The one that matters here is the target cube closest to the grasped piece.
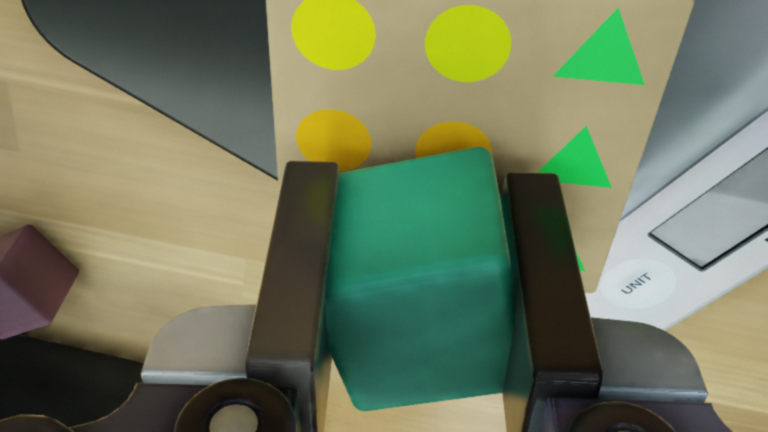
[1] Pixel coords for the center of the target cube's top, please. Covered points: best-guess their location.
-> (453, 153)
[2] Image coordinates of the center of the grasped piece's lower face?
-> (420, 221)
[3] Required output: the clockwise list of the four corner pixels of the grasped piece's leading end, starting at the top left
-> (317, 172), (488, 139), (513, 266), (362, 290)
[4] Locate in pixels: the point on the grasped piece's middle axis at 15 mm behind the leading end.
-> (422, 290)
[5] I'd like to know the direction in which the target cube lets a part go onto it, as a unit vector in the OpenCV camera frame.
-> [0.11, -0.66, 0.74]
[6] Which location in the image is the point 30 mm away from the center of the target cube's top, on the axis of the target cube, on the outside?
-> (444, 300)
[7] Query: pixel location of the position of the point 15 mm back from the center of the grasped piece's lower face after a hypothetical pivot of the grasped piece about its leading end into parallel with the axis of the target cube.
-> (412, 292)
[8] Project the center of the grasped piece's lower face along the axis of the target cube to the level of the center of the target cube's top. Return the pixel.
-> (422, 199)
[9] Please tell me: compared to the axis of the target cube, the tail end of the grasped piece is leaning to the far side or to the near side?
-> Near side
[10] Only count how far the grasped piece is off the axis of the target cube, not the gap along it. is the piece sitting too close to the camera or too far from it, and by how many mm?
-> too far from the camera, 9.8 mm
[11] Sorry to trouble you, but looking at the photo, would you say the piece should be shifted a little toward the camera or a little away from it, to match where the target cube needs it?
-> toward
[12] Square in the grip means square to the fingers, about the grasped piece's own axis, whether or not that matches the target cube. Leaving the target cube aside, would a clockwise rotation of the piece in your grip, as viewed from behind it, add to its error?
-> No
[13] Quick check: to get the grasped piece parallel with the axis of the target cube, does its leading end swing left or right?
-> Right
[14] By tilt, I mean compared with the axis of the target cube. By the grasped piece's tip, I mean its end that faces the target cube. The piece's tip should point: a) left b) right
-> b
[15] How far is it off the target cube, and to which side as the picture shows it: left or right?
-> 4.2 mm to the left
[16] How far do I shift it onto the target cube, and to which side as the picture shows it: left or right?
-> 4.2 mm to the right
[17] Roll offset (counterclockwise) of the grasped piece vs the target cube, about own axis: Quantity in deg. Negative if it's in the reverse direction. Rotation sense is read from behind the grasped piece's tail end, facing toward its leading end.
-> 17
